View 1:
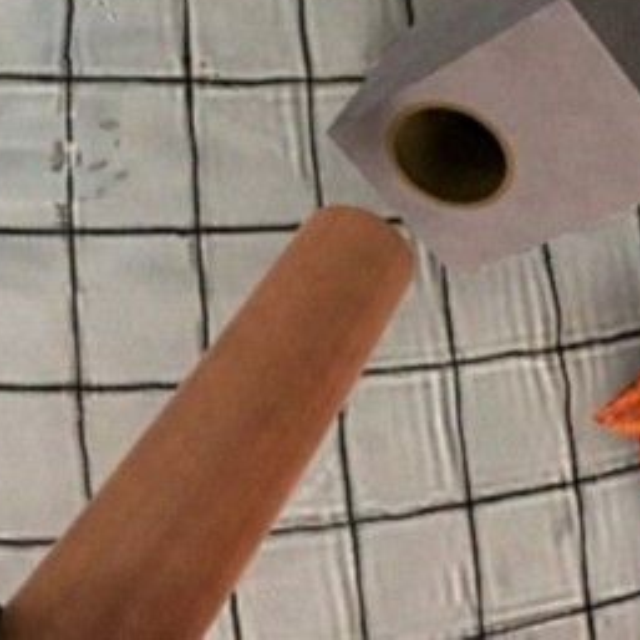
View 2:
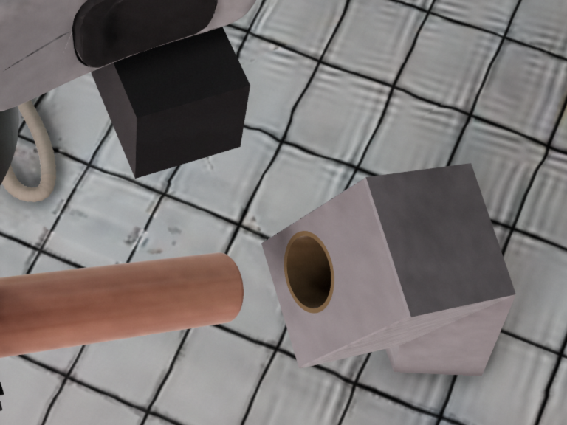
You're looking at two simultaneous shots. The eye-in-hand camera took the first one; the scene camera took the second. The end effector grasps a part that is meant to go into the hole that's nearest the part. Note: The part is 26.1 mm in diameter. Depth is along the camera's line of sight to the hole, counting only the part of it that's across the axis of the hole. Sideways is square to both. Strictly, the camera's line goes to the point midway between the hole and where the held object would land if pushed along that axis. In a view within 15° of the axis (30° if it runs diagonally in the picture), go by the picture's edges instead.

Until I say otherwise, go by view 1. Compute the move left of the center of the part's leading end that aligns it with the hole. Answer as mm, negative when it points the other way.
-6.6
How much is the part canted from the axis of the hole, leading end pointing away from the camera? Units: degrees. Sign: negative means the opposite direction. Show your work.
Leading end at [358, 250]
50 mm back along its center line: [248, 419]
If it were straight, that would be at [246, 426]
The difference has a component of 6.4 px closer to the camera
At about 2.56 px/mm, that's 6.4 / 2.56 = 2.5 mm
Its back end leans asin(2.5 / 50) = 3° that way, so its leading end points farther from the camera
So: +3
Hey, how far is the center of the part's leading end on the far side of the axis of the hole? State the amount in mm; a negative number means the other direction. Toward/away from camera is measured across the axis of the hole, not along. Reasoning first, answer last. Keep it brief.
View 1: leading end at [358, 250], hole at [449, 157]
View 2: leading end at [224, 287], hole at [308, 272]
Let g be the gap along the axis, d the offset away from view 1's camera, and s the offset to the right in view 1
s ≈ -6.6 mm
In view 1 it looks 26.8 mm out along the axis: 0.66 g + 0.75 d + 0.02 s = 26.8
In view 2 it looks 0.0 mm across the axis (down is positive): 0.61 d + 0.79 s = 0.0
Solving: g = 31.1 mm, d = 8.5 mm
So: +8.5
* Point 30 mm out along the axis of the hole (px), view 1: [401, 241]
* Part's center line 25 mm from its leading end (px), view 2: [167, 295]
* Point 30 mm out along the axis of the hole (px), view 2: [242, 284]
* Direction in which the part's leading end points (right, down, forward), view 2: [0.79, -0.08, 0.60]
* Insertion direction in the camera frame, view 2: [0.81, -0.12, 0.58]
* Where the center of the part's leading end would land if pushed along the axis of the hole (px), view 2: [292, 275]
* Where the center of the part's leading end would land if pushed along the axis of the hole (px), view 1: [410, 166]
